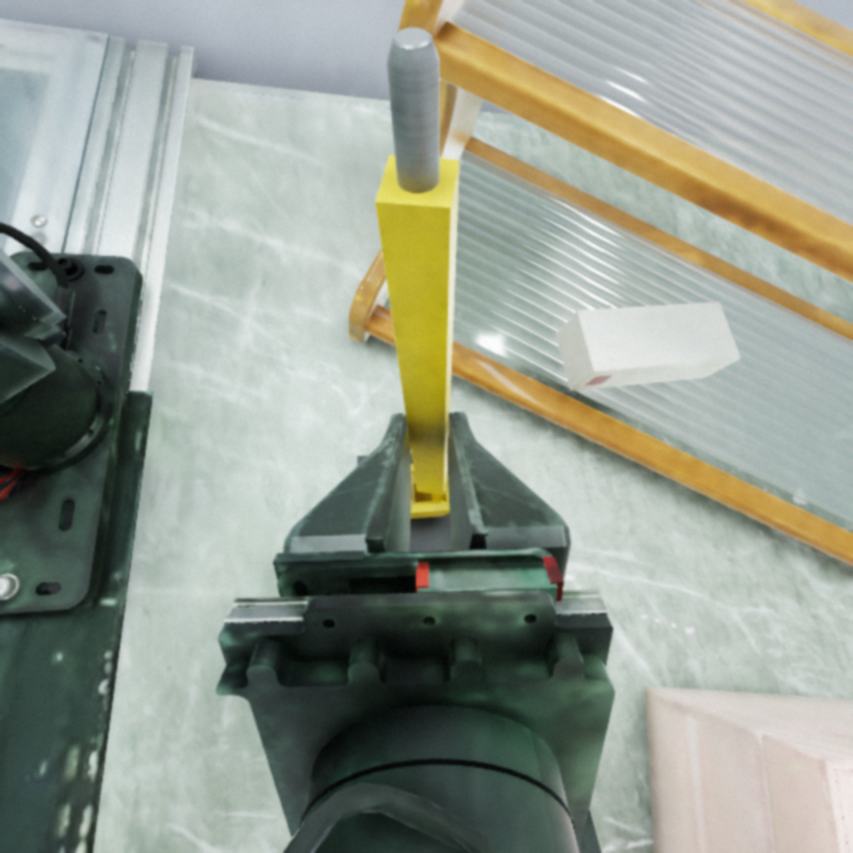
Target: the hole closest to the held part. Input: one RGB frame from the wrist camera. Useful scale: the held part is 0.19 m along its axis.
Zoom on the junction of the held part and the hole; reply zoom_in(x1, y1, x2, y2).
zoom_in(360, 430, 500, 570)
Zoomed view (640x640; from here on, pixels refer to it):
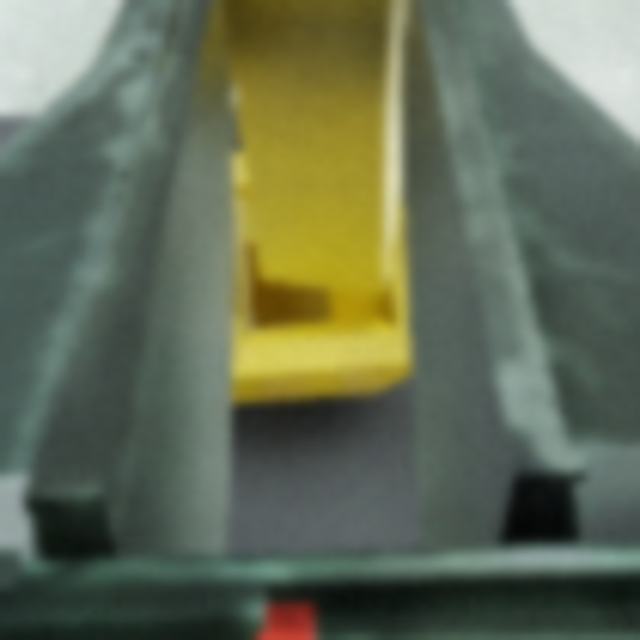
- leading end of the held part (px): (331, 237)
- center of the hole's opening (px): (313, 257)
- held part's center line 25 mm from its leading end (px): (327, 155)
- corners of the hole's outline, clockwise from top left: (234, 189), (377, 181), (392, 326), (246, 336)
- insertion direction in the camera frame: [-0.17, 0.30, 0.94]
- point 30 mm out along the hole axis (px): (363, 207)
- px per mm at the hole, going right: 8.6
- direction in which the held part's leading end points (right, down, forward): [0.03, 0.45, 0.89]
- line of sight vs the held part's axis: 20°
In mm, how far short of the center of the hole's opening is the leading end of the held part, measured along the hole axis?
Hard to tell from nearly end-on: roughly 0 to 22 mm. A look from the side would settle it.
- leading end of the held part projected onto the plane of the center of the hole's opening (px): (325, 243)
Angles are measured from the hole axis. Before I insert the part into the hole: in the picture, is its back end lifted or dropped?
Lifted
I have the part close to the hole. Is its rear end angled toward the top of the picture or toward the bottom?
Top
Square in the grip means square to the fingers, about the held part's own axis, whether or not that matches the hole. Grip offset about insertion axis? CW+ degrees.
+10°
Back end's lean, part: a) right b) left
b
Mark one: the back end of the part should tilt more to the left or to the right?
right
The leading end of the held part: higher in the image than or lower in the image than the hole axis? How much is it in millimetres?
higher, 1.7 mm
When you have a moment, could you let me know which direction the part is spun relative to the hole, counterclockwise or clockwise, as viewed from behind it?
Clockwise
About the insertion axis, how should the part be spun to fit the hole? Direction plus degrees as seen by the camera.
CCW 15°
